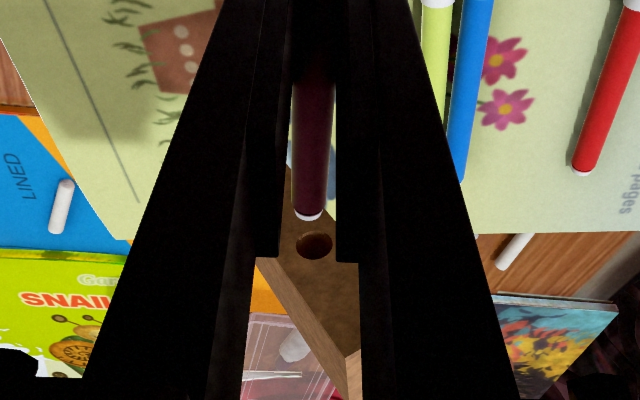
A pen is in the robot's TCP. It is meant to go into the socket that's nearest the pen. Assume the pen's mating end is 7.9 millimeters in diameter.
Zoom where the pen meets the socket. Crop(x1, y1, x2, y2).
crop(220, 120, 400, 300)
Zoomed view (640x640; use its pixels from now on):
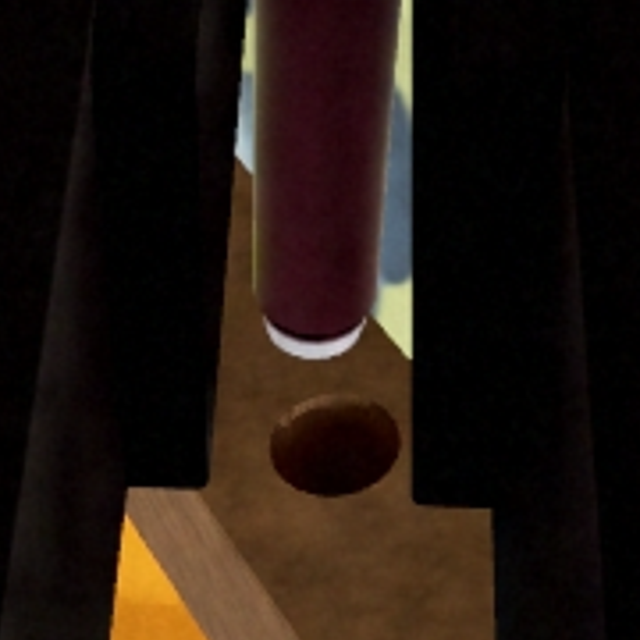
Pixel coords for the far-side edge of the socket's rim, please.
(328, 394)
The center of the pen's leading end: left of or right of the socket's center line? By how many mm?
0.5 mm left
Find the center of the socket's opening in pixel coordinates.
(334, 444)
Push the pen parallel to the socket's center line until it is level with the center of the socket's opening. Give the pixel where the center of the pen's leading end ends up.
(328, 445)
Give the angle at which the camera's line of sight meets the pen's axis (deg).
37
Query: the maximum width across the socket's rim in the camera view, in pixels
132
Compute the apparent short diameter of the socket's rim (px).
101
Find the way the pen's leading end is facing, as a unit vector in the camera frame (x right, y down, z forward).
[-0.04, 0.63, 0.78]
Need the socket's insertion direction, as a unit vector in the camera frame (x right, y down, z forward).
[0.08, 0.69, 0.72]
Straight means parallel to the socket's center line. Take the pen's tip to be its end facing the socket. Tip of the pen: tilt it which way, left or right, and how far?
6° to the right
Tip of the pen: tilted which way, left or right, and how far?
6° to the left
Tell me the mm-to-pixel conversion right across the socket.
14.3
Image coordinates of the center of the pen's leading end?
(313, 332)
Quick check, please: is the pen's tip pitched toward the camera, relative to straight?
No
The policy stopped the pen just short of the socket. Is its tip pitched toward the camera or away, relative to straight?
Its tip is pitched away from the camera.
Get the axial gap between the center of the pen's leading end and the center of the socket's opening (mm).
11.8
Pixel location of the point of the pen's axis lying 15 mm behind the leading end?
(320, 180)
